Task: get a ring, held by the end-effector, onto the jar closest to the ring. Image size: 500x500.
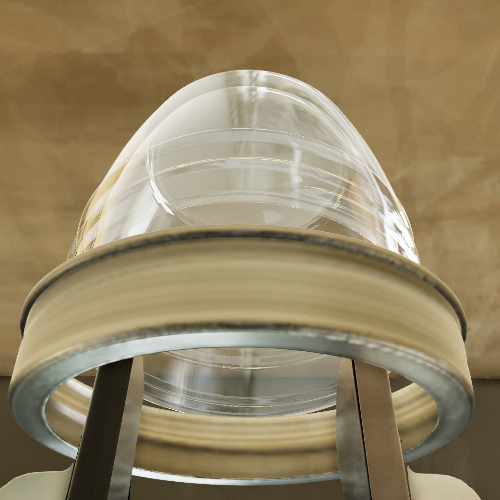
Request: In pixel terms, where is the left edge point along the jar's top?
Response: (64, 323)

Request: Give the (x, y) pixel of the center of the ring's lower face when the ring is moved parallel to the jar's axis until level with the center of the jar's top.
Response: (248, 295)

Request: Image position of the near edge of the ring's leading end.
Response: (251, 220)

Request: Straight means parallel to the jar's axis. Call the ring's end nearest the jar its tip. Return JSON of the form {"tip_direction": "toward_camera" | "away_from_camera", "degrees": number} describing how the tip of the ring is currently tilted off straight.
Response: {"tip_direction": "toward_camera", "degrees": 11}

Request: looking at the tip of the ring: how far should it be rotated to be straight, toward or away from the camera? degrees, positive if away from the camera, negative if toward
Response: +11°

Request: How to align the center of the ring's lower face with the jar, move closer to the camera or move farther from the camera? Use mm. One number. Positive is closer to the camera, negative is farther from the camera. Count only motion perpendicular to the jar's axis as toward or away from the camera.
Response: -11.5

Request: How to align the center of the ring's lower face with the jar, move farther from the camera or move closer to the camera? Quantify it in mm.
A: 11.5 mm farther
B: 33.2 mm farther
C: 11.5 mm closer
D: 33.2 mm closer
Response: A

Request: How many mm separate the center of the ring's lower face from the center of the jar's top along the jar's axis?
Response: 13.6 mm

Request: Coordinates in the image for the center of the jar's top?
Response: (244, 327)

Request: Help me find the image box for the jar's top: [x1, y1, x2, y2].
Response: [62, 193, 423, 420]

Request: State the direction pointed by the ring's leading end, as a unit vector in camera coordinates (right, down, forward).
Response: [-0.01, -0.79, 0.62]

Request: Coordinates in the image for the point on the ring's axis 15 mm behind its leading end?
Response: (244, 418)
